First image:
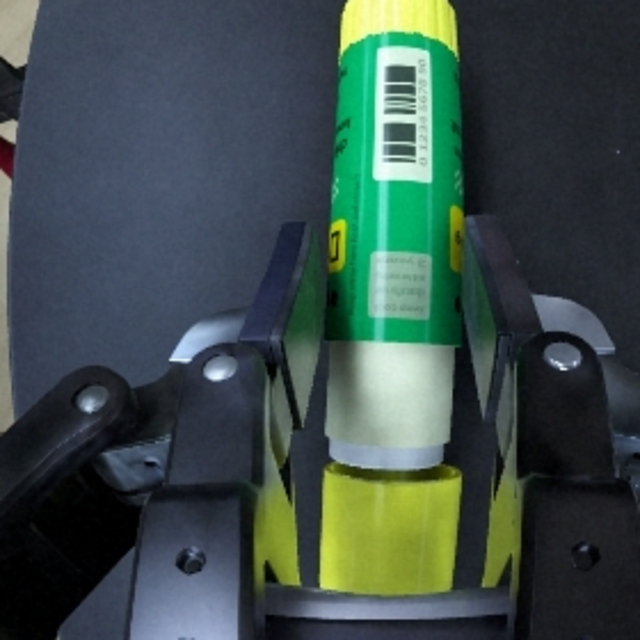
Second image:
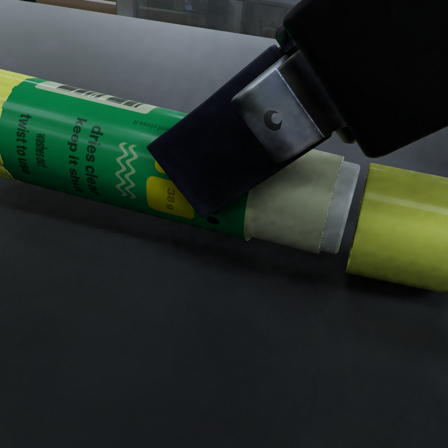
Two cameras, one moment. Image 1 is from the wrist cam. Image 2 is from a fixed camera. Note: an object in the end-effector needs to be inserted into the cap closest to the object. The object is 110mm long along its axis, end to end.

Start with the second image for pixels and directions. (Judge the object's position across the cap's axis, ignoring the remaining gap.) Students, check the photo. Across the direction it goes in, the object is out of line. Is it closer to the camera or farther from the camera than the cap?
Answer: Closer

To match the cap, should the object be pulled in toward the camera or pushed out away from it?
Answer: Pushed out

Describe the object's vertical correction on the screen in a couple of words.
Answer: Move it down

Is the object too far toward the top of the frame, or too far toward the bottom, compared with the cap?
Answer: Too far toward the top

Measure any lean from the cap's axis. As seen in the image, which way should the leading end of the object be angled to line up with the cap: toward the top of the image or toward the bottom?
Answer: top

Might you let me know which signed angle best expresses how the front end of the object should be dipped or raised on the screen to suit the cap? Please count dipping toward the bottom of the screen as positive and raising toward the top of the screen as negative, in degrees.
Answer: -3°
